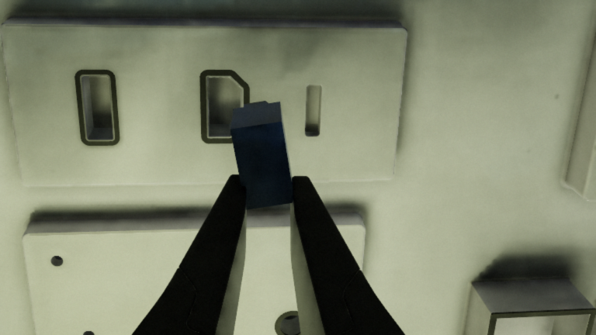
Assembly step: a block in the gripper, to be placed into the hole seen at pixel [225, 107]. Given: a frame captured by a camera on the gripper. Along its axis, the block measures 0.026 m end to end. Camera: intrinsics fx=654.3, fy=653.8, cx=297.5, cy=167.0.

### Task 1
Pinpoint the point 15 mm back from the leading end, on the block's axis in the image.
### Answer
[263, 150]

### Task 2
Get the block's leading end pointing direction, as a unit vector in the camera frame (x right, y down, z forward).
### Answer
[-0.05, -0.38, 0.92]

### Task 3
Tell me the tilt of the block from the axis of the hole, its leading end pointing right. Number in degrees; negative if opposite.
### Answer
4

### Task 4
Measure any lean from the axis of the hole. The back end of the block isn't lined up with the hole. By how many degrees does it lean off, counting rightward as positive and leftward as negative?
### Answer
-4°

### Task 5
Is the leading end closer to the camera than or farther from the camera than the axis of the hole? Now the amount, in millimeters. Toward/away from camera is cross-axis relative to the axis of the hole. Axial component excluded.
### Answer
1.5 mm farther

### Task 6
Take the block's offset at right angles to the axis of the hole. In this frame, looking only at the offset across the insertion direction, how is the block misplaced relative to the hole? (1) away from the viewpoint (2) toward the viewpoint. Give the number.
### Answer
1

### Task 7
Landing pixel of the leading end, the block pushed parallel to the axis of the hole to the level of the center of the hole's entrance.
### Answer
[258, 107]

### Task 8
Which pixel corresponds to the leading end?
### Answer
[263, 130]

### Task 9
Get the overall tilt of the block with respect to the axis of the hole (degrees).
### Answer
4
